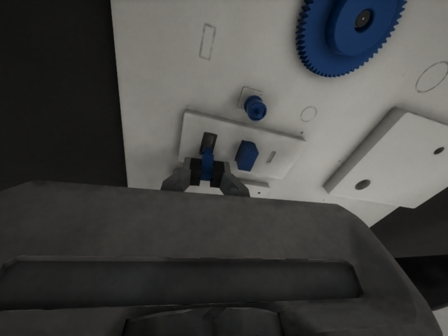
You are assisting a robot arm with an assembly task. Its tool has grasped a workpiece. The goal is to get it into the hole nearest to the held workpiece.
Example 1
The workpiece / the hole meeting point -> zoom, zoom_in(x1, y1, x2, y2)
zoom_in(150, 110, 250, 210)
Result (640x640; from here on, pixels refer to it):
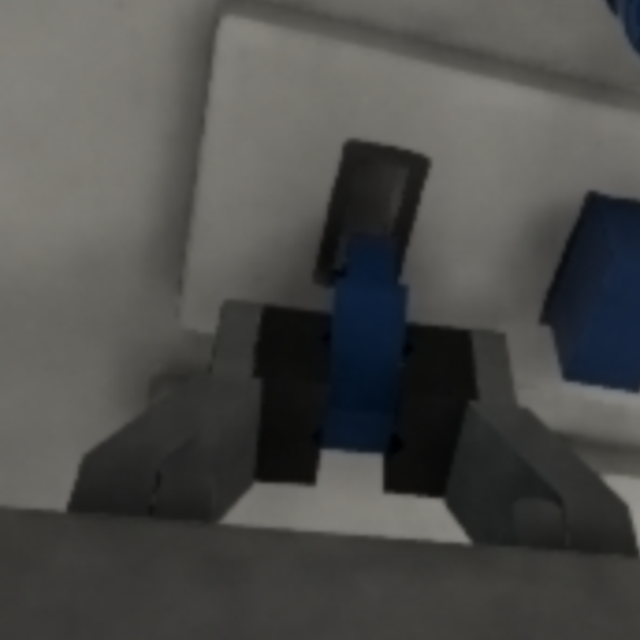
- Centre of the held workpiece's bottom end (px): (365, 277)

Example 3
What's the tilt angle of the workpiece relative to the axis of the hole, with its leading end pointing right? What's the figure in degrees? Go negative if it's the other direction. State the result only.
2
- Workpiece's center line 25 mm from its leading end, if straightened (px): (363, 388)
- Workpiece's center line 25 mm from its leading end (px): (357, 422)
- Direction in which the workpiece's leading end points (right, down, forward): [-0.02, -0.81, 0.59]
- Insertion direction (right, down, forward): [-0.07, -0.63, 0.78]

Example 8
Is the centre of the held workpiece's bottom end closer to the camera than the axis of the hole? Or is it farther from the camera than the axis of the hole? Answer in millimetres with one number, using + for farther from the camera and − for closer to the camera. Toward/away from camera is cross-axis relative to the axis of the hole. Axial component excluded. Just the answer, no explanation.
7.1

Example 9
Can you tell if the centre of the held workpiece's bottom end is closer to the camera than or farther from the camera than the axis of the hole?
Farther

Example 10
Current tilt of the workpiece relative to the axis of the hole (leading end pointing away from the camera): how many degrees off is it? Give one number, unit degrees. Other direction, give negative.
-15

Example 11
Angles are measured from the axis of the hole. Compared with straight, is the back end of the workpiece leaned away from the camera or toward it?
Away from the camera
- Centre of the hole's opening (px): (370, 221)
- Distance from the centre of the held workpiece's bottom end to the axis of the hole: 7.1 mm
